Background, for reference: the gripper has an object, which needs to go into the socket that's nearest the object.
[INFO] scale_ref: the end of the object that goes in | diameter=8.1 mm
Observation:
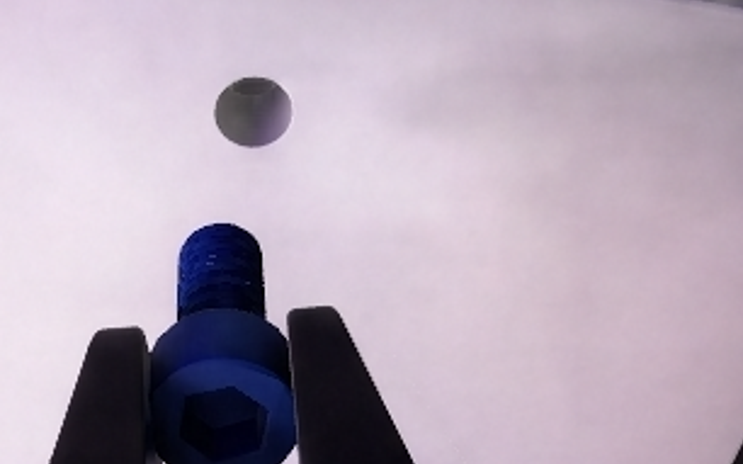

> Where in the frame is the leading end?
[220, 257]
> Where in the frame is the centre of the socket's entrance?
[253, 113]
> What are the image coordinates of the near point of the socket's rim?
[253, 77]
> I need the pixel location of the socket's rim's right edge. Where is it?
[292, 111]
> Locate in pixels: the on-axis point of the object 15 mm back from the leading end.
[221, 337]
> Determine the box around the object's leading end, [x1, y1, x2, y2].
[178, 219, 262, 293]
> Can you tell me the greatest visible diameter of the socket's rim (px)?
76
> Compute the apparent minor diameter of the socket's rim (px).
68
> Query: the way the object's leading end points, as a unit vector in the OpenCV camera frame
[0.05, -0.51, 0.86]
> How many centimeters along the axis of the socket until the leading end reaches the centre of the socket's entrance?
3.57 cm
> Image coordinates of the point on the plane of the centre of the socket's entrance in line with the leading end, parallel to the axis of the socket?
[220, 94]
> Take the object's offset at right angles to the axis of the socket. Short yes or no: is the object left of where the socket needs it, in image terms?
Yes
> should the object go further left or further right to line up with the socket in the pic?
further right
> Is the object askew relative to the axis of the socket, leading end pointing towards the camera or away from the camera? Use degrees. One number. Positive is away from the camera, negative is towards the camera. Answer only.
4
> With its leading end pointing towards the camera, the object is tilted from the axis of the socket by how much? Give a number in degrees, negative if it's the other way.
-4
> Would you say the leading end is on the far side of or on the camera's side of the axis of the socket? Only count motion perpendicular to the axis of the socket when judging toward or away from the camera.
camera's side
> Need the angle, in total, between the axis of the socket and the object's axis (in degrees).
4
